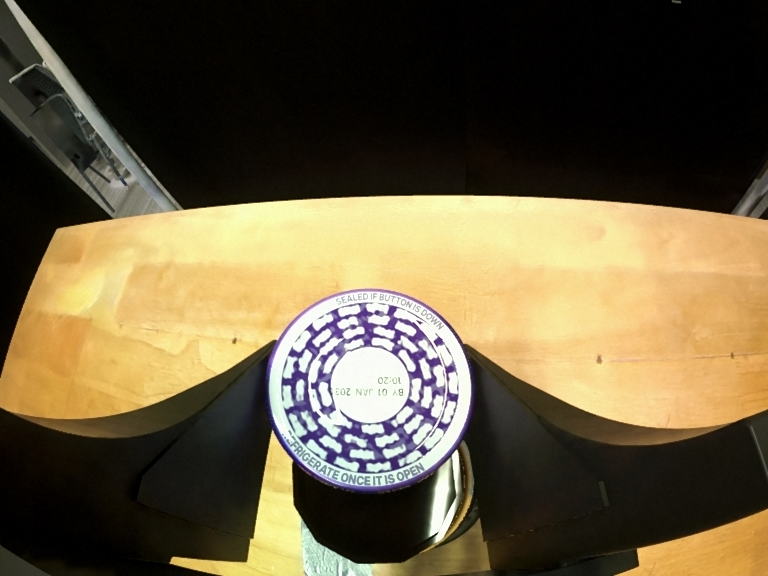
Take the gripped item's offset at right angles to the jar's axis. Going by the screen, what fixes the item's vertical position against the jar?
Bring it lower
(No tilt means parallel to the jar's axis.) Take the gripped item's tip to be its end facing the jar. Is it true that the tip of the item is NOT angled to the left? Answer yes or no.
no
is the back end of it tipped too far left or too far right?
right
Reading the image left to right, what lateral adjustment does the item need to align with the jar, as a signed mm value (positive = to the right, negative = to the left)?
-1.2 mm
